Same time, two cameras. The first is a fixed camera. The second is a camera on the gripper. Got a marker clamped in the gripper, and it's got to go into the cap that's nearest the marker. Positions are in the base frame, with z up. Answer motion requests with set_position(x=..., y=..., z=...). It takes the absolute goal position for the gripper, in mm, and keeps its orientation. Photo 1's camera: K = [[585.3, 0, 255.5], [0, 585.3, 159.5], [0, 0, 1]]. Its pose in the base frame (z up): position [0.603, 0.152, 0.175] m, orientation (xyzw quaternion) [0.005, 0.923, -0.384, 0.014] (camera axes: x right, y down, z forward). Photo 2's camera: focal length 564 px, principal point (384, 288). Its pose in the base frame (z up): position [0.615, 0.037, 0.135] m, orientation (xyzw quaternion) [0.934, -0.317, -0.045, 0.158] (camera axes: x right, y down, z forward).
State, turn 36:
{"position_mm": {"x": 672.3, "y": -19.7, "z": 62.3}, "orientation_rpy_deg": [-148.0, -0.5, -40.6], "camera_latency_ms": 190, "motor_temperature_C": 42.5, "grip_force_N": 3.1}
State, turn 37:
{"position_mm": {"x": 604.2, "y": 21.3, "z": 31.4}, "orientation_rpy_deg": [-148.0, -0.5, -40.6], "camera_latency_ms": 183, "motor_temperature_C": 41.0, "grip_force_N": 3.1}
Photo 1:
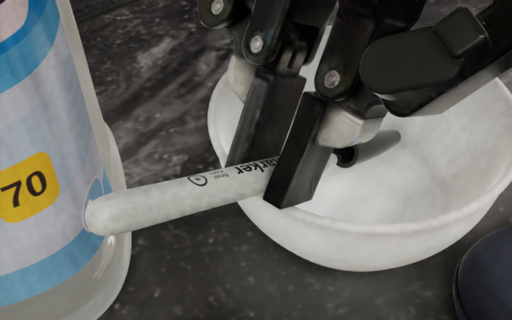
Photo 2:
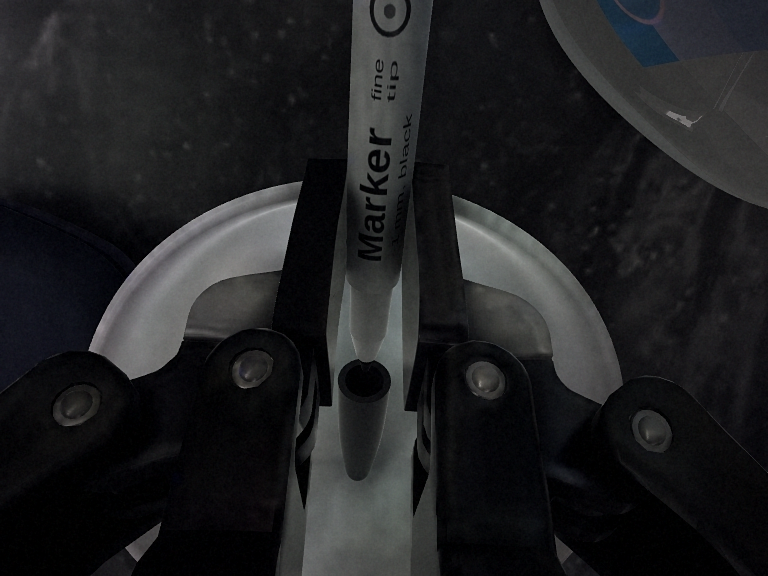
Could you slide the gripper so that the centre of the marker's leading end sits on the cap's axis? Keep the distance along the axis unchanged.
set_position(x=603.4, y=20.6, z=33.4)
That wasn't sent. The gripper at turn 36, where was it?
{"x": 672.3, "y": -19.7, "z": 62.3}
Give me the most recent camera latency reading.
183 ms
